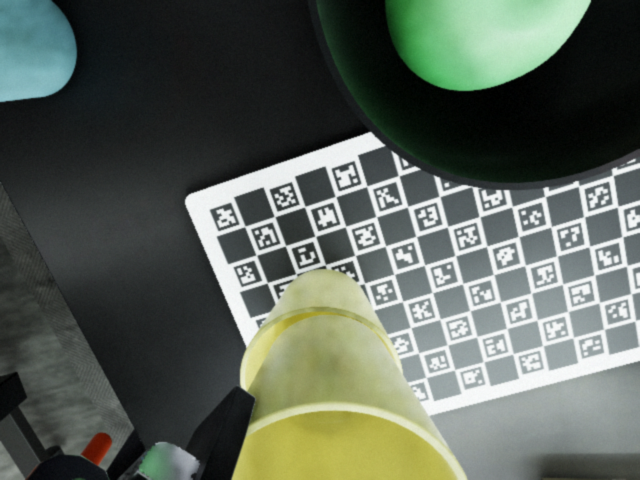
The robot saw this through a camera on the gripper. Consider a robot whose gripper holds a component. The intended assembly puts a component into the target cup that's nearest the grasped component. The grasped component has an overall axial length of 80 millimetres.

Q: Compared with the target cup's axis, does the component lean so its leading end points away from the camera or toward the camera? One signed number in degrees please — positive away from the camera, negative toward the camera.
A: +3
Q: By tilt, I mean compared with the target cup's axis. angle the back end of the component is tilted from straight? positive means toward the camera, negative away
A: +3°
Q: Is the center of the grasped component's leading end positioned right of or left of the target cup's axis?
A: right
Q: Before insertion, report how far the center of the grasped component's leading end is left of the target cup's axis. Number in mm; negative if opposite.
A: -3.1
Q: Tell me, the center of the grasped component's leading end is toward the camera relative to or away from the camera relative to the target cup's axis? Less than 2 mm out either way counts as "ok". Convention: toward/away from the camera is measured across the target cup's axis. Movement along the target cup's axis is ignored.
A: toward
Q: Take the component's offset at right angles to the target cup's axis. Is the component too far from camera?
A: No
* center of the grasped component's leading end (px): [328, 371]
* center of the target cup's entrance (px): [321, 381]
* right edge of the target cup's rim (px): [398, 384]
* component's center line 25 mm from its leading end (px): [329, 405]
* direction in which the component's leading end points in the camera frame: [0.00, -0.23, 0.97]
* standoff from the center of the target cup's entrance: 4.8 mm
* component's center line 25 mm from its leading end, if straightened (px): [327, 407]
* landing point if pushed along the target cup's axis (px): [328, 365]
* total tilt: 3°
